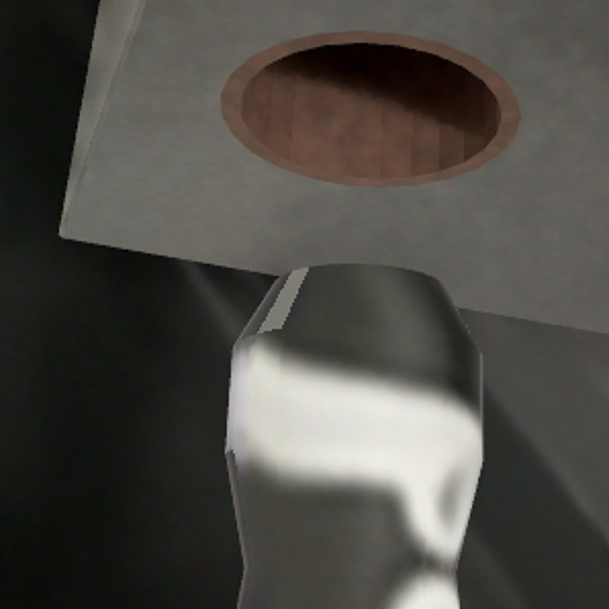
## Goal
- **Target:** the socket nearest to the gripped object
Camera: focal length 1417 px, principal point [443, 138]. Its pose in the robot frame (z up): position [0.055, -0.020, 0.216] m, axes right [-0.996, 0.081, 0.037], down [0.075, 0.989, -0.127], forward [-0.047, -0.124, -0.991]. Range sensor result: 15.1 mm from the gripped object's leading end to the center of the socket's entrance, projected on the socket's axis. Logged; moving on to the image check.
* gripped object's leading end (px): [360, 288]
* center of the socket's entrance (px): [370, 116]
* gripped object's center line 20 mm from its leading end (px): [351, 541]
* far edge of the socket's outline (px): [367, 178]
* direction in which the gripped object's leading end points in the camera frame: [0.01, -0.93, 0.37]
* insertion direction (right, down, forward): [0.02, -0.86, 0.50]
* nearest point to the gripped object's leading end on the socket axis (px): [362, 276]
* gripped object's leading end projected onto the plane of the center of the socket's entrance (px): [369, 129]
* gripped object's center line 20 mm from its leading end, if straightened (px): [346, 534]
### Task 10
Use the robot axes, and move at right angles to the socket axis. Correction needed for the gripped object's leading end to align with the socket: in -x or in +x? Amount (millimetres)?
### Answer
0 mm
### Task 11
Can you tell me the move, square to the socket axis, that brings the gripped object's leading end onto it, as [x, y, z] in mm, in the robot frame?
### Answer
[-0.2, -0.8, 2.1]
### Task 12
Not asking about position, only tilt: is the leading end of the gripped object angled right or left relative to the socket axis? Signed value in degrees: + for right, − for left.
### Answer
-1
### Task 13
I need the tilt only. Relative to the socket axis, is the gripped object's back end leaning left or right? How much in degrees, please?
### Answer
right, 1 degree
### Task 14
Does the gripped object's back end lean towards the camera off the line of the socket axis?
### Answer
no
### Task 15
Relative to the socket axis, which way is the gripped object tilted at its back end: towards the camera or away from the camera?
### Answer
away
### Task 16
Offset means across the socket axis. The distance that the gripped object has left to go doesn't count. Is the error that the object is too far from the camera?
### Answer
Yes
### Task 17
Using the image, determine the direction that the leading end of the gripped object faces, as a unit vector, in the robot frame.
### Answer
[-0.10, -0.96, -0.25]
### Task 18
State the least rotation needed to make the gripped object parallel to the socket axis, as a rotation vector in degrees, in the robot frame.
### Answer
[8, -1, -1]
